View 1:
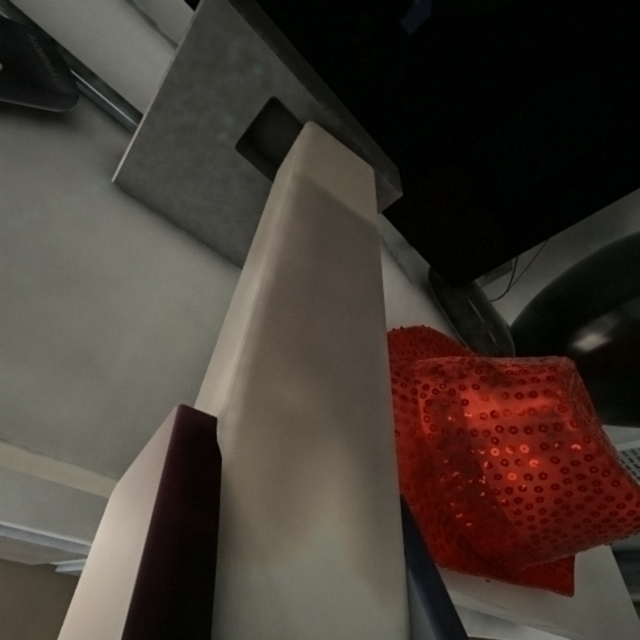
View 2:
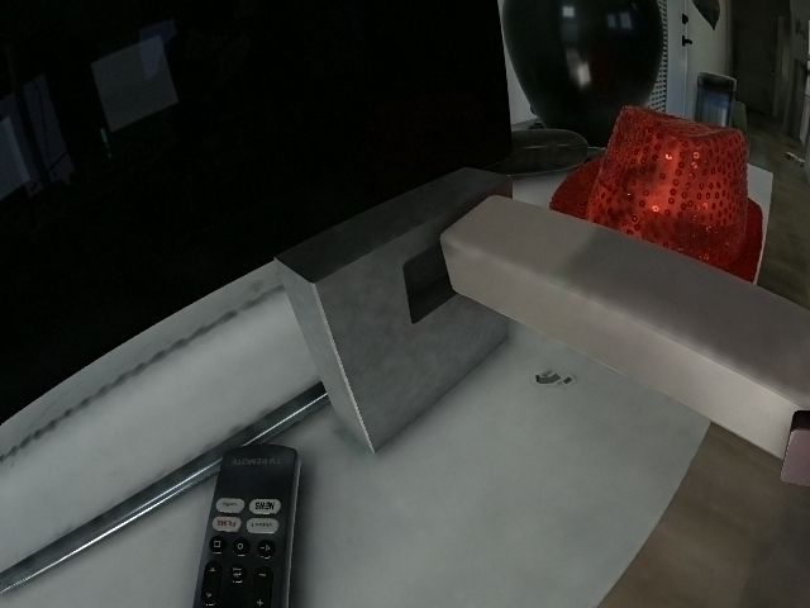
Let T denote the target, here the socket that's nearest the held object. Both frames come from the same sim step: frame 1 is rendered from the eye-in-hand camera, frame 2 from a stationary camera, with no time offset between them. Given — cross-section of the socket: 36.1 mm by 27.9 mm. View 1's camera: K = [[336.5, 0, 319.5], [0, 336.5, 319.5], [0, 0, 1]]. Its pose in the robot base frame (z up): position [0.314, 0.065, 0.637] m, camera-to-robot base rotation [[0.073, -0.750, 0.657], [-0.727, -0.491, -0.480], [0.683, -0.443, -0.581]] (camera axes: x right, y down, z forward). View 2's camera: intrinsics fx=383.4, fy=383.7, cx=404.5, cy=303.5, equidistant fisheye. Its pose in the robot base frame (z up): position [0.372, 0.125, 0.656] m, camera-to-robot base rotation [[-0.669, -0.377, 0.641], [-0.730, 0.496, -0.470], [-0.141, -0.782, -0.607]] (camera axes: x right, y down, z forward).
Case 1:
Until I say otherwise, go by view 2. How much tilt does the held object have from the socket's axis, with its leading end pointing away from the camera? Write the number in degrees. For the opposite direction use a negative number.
1
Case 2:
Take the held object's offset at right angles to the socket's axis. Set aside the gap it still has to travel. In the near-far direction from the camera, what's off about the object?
It's too far from the camera.
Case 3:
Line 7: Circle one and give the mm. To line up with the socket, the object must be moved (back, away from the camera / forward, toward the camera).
Forward, toward the camera, 6.3 mm
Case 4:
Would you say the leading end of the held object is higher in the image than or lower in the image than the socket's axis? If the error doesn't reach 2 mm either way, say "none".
Higher
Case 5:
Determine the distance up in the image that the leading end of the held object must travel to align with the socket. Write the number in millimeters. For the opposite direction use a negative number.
-16.5
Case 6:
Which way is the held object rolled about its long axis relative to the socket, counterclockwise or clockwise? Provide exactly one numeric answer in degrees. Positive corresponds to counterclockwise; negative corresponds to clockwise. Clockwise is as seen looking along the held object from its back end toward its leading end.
10
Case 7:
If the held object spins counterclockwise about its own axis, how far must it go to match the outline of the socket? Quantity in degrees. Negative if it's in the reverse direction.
-10
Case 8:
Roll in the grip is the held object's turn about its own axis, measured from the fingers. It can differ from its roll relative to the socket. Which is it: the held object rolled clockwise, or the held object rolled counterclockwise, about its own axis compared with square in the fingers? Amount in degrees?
5° counterclockwise
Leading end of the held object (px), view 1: [325, 169]
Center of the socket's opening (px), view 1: [286, 155]
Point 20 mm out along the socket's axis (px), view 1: [279, 177]
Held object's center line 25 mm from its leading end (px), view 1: [321, 197]
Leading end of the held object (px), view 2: [470, 240]
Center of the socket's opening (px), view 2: [441, 274]
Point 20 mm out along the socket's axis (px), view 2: [482, 293]
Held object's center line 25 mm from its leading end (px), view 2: [524, 260]
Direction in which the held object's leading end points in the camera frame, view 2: [-0.65, -0.38, 0.66]
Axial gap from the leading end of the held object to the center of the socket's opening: 2.3 mm
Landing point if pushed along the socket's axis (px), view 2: [466, 238]
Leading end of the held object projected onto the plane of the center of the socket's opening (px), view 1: [326, 166]
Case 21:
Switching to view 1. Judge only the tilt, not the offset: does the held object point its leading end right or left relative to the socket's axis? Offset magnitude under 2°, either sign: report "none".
none
